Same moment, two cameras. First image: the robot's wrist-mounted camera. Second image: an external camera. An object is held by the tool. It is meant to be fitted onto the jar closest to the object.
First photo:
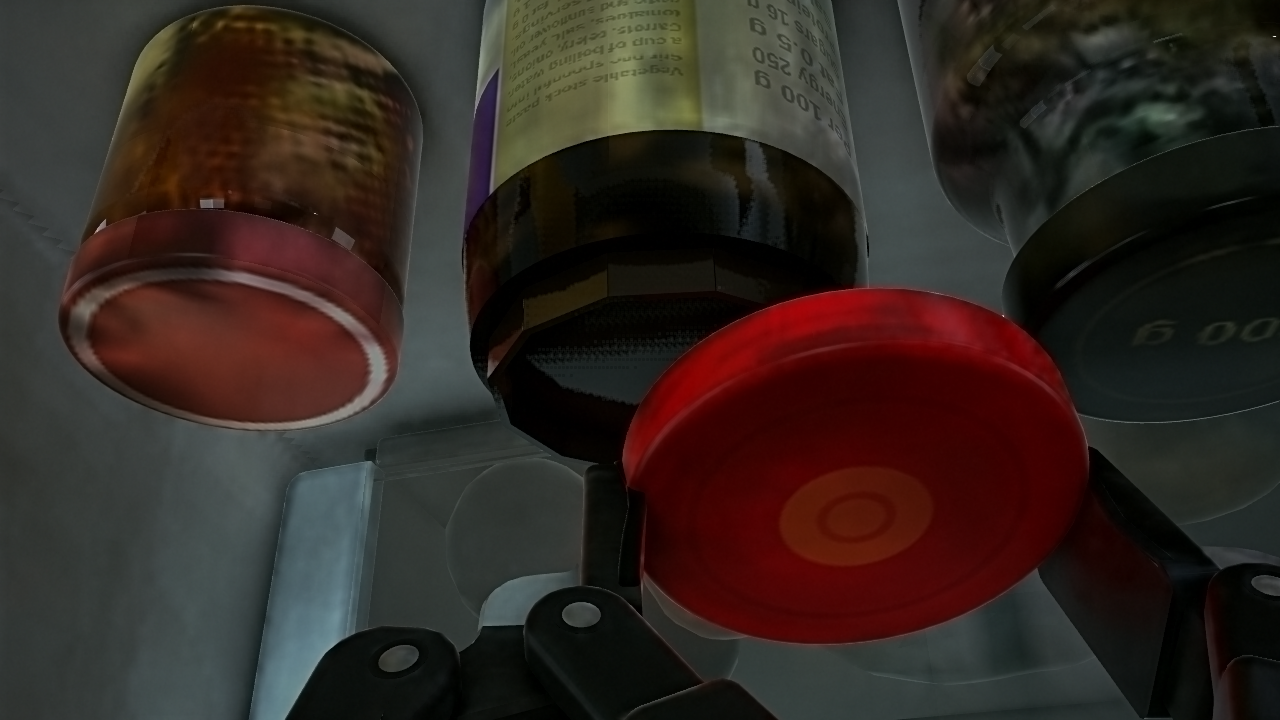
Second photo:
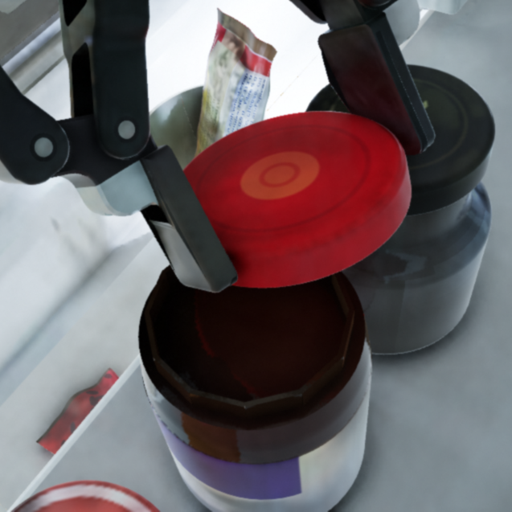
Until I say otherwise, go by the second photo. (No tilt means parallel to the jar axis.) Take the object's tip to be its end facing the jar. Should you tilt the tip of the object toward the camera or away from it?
away
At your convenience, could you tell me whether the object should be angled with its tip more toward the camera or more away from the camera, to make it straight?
Away
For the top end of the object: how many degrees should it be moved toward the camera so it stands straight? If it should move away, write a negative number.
+13°
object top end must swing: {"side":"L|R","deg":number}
{"side":"R","deg":9}
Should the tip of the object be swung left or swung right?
It should be swung left.
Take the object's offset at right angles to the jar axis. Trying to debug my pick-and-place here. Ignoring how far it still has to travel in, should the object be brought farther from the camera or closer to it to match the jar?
Closer
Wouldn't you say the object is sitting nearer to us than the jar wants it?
No
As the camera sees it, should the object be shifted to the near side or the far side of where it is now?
the near side
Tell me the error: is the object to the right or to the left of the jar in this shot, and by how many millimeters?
To the right, 14 millimeters
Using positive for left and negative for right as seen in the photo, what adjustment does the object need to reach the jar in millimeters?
+14 mm
